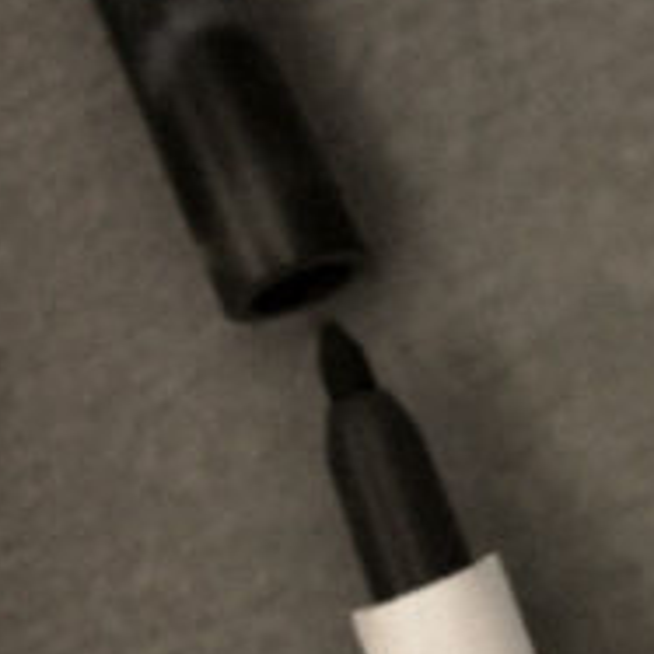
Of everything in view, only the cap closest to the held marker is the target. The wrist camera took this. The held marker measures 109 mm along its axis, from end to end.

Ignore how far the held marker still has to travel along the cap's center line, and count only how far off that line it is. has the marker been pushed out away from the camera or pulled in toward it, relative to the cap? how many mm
pulled in toward the camera, 8.7 mm
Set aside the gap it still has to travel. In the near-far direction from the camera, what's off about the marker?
It's too near the camera.
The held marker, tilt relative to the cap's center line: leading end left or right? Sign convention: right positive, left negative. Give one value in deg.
+4
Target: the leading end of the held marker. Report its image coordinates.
x=327, y=324
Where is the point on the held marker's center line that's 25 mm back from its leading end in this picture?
x=437, y=608
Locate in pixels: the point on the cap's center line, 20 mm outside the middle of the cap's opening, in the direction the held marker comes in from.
x=393, y=484
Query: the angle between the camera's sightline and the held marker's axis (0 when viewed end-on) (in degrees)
76 deg
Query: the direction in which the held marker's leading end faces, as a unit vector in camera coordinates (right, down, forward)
[-0.38, -0.91, 0.13]
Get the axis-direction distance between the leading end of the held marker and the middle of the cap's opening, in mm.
6.2 mm
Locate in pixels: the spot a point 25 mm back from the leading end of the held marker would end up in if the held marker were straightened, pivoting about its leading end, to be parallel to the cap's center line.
x=456, y=599
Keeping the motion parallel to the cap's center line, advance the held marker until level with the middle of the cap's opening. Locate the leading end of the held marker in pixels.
x=296, y=258
